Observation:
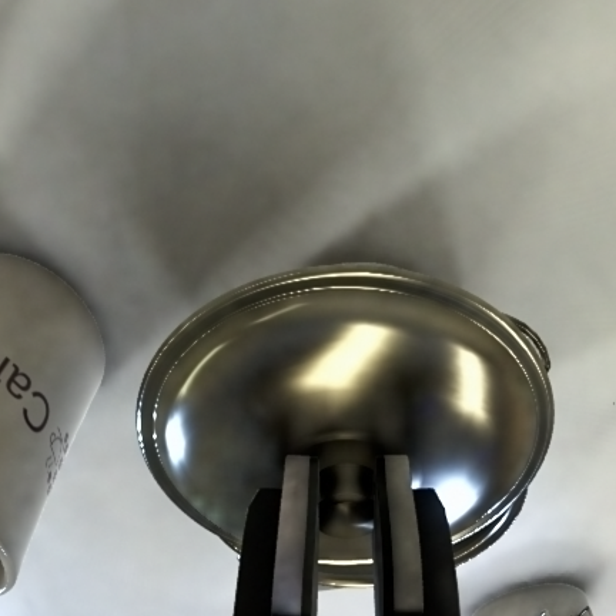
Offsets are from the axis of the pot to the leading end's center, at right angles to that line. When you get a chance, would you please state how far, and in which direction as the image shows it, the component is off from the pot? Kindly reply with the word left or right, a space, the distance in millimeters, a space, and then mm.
left 4.3 mm
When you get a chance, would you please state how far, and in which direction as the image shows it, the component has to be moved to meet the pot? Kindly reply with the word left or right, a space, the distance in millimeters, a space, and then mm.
right 4.3 mm
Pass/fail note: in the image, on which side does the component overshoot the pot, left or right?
Left
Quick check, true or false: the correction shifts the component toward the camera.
False
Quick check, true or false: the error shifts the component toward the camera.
True
